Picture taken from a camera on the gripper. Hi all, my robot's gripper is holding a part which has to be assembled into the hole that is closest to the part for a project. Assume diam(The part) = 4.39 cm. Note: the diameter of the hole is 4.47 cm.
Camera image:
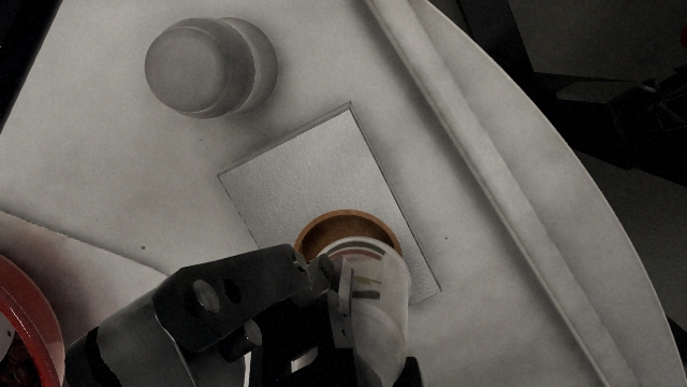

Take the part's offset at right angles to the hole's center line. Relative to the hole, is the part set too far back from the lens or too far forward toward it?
Too far back from the lens, 5.3 mm.
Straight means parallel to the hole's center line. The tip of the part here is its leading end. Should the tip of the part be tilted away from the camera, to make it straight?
Yes
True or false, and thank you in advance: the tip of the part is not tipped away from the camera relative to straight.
True
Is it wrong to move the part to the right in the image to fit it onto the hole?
Yes
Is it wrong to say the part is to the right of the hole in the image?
No
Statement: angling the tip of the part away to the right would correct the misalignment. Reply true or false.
false
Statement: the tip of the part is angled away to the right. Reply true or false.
true
